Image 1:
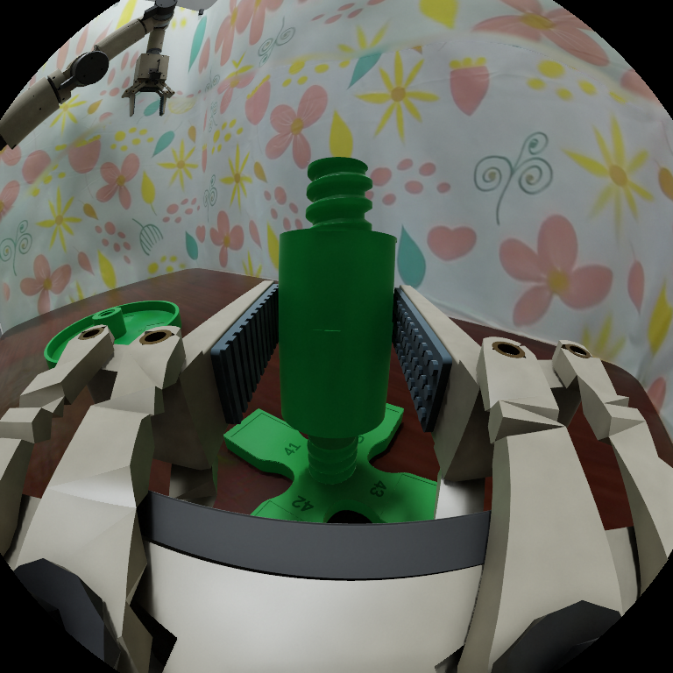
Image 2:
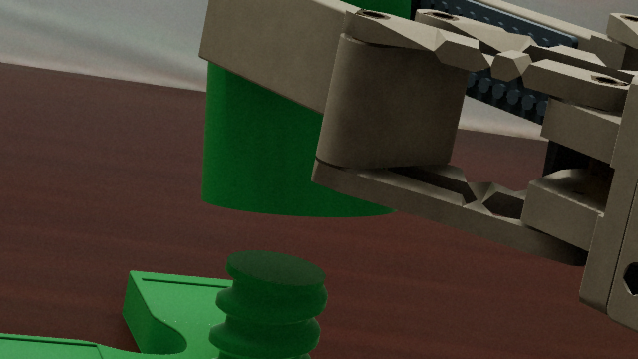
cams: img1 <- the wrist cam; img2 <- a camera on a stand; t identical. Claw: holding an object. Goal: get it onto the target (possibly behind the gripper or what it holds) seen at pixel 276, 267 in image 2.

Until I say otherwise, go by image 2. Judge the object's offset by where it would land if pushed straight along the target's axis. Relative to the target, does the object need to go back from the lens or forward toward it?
Back from the lens, 1.3 mm.

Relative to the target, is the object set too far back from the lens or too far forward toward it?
Too far forward toward the lens, 1.3 mm.

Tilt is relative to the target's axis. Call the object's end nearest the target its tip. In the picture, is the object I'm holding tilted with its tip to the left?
No

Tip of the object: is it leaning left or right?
Right.

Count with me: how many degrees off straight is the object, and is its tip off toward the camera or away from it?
8 degrees, toward the camera.

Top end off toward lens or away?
away

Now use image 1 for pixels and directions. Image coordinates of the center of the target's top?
[331, 432]

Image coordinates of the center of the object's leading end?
[333, 409]

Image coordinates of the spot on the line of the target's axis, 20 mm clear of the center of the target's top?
[332, 397]

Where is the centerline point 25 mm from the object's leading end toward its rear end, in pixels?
[334, 350]

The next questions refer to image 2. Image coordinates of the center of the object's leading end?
[299, 202]

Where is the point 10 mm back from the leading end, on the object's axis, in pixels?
[302, 156]

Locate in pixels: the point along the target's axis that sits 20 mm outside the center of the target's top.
[293, 179]

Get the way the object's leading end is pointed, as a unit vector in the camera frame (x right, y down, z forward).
[-0.06, 0.99, 0.12]

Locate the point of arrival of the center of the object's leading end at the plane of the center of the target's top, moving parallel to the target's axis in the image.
[286, 270]

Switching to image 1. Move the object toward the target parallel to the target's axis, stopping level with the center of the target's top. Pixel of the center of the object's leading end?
[332, 436]

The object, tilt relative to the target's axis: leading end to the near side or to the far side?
Near side

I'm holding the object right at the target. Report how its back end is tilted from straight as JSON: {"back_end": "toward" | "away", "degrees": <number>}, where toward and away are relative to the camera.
{"back_end": "away", "degrees": 12}
